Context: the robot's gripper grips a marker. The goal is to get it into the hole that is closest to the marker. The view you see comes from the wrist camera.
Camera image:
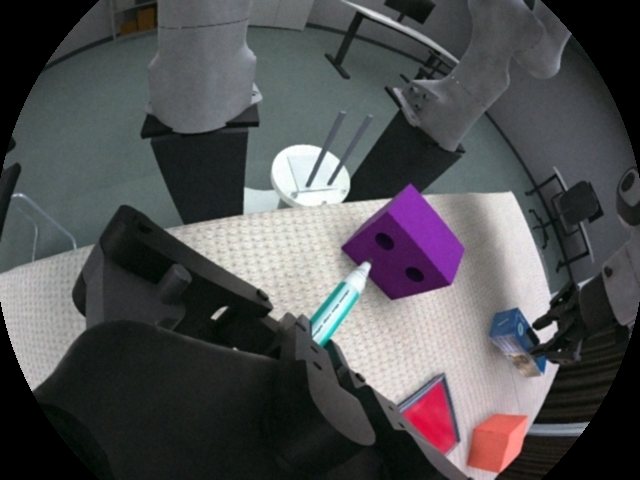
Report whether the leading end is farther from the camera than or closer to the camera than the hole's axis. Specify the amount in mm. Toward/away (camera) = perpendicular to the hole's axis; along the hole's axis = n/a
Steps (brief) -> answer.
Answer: Leading end at (371, 259), hole at (384, 241)
Gap along the axis ≈ 26.2 mm
Pushed straight in, it lands at (386, 238)
Its miss has a component of 3.8 px closer to the camera
Scale that way ≈ 0.76 px/mm
Offset = 3.8 / 0.76 = 5.0 mm
Answer: Closer, 5.0 mm
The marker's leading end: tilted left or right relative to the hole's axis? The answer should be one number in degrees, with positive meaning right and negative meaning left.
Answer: -2
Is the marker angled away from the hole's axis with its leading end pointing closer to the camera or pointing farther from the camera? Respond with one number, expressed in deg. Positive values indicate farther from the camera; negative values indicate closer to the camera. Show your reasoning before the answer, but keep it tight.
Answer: If it were straight, the marker would be seen about 56° from end-on
It's seen about 46° from end-on
Its rear end leans 56 - 46 = 10° closer to the camera, so its leading end points farther from the camera
Answer: 10
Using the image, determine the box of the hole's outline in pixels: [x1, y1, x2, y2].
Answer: [375, 232, 394, 250]
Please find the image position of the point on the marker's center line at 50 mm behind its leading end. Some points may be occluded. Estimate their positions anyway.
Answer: (337, 305)
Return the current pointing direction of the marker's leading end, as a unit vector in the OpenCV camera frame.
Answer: [0.56, -0.53, 0.64]
